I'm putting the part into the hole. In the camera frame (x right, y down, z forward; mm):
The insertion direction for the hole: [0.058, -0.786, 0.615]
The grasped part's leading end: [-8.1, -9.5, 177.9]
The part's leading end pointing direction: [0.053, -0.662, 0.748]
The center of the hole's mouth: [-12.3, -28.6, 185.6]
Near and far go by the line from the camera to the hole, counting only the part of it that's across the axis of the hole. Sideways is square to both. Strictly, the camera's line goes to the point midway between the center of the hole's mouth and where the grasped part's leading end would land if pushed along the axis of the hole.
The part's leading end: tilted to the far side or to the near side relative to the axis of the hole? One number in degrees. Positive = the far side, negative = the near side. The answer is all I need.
10
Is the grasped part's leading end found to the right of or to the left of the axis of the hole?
right
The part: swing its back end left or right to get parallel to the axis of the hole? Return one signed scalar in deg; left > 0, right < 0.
-1
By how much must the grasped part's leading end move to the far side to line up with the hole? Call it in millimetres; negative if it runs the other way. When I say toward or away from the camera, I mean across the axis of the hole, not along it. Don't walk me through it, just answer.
-4.9
